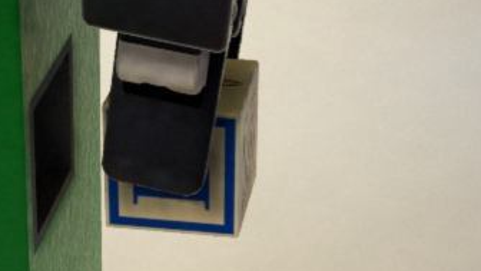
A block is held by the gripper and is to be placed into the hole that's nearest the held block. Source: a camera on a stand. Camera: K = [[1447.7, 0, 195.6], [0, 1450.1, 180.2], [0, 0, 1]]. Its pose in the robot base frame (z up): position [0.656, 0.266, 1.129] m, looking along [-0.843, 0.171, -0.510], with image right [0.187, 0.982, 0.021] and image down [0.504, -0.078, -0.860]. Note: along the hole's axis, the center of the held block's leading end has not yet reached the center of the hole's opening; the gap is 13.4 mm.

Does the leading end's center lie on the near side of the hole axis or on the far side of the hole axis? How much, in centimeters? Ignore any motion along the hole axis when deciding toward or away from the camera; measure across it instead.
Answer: 0.52 cm to the far side
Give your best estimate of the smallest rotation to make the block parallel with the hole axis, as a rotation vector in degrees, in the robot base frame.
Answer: [-2, 1, 0]
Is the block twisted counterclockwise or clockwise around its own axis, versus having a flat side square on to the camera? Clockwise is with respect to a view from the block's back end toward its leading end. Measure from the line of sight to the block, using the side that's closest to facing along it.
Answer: Counterclockwise
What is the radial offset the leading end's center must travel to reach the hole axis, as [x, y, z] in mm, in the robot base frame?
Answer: [5.3, -1.9, 0.6]
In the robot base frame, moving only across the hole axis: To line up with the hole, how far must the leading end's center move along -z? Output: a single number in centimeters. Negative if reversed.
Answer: -0.06
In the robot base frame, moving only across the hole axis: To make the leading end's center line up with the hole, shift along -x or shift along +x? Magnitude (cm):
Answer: 0.53 cm +x
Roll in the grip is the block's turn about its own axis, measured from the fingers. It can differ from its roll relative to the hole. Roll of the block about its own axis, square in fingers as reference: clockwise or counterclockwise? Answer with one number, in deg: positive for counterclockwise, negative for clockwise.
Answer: -0.4
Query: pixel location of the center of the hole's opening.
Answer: (53, 141)
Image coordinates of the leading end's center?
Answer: (118, 137)
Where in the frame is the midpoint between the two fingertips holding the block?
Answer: (171, 149)
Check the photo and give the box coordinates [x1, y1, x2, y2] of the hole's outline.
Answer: [33, 50, 71, 236]
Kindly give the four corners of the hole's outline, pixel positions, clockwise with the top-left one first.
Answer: (68, 50), (71, 168), (37, 236), (33, 110)
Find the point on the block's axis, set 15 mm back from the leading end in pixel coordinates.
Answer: (184, 142)
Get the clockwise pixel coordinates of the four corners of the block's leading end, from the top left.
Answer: (130, 50), (133, 166), (105, 227), (101, 104)
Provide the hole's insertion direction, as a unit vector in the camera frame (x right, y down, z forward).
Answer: [-0.99, -0.10, 0.13]
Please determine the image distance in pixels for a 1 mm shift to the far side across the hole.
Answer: 1.0
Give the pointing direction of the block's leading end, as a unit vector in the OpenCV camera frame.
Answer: [-0.99, -0.08, 0.15]
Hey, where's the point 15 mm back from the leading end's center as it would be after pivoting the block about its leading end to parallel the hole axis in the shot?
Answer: (184, 144)
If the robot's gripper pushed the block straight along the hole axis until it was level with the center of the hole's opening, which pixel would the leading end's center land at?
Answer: (59, 131)
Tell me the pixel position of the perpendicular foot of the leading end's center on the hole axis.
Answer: (112, 147)
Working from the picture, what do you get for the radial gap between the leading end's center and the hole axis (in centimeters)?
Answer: 0.57
